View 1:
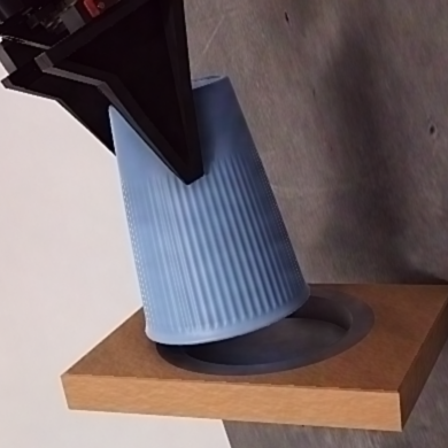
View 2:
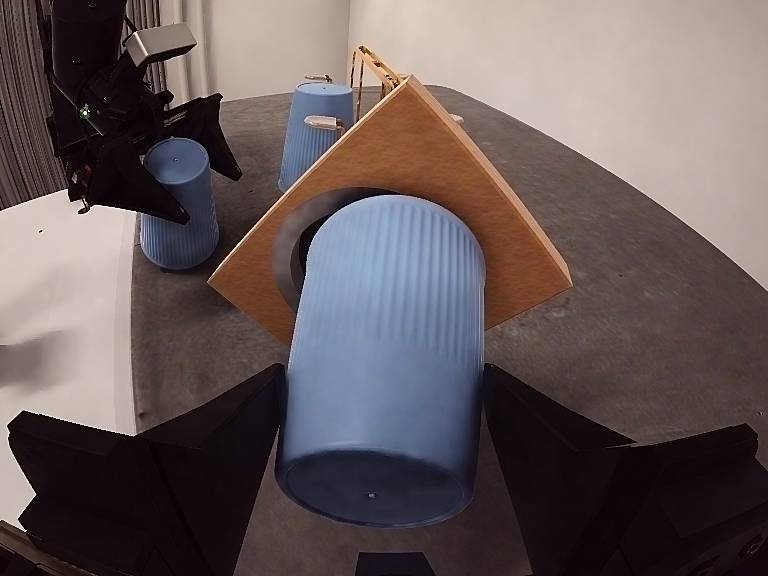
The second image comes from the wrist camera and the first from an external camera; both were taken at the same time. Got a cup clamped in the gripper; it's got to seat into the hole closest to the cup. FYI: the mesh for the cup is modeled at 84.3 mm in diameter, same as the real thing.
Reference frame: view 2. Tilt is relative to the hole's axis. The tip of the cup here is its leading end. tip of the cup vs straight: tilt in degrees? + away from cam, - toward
+5°

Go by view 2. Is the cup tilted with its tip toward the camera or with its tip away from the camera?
It's tilted 5° with its tip away from the camera.

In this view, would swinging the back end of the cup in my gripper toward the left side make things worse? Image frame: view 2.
No

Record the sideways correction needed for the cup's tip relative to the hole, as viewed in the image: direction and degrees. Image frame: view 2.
Right, 4°

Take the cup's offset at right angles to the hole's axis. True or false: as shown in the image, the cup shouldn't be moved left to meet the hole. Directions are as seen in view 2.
False

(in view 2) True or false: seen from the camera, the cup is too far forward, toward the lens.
True

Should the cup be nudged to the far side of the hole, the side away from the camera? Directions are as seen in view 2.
Yes
